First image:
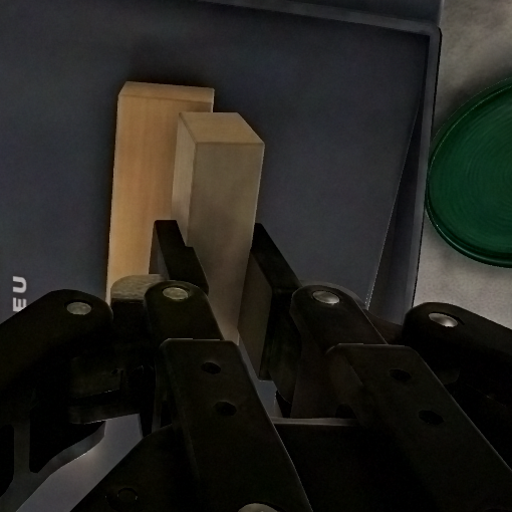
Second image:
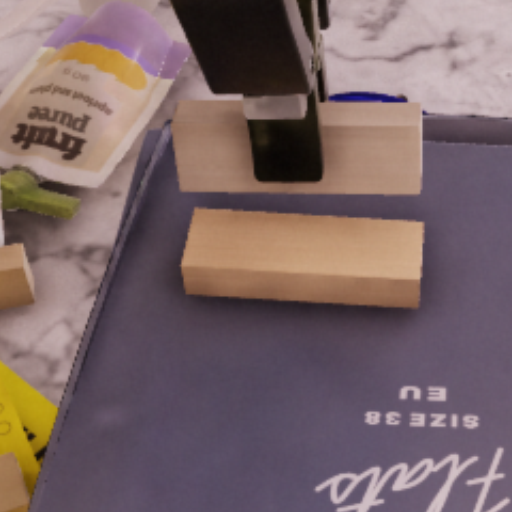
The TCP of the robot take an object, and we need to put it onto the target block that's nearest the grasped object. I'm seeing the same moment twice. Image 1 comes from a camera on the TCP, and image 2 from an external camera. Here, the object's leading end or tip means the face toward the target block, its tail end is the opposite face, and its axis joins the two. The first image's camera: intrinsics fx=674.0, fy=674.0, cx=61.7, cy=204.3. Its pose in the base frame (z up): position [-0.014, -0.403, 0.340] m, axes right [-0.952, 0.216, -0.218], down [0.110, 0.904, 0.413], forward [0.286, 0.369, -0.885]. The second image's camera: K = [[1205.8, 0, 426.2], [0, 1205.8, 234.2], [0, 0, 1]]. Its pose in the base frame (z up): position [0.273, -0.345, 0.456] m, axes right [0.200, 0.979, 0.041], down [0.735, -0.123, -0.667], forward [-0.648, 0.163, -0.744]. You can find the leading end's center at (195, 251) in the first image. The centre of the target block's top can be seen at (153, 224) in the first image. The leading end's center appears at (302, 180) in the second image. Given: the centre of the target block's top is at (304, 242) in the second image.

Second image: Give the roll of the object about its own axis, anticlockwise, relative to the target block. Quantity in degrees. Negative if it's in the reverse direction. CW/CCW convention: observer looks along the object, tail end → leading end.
1.0

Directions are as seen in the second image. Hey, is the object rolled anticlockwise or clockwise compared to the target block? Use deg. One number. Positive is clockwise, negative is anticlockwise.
-1.0

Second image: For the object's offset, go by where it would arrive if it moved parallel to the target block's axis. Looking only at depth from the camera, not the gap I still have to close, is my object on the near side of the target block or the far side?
It's on the far side.

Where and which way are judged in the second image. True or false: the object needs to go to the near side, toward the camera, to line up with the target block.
True

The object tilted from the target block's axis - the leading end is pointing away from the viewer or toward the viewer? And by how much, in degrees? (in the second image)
Toward, 11.7 degrees
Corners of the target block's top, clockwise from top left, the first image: (116, 92), (215, 101), (185, 338), (102, 326)
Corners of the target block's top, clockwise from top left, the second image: (193, 206), (424, 220), (420, 281), (179, 266)
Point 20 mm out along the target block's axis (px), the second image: (302, 200)
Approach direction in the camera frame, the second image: [-0.04, 0.67, 0.74]
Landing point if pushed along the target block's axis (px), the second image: (304, 214)
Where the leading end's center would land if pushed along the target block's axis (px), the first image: (197, 225)

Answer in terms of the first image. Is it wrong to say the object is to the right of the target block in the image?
No

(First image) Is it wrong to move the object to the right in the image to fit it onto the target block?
Yes
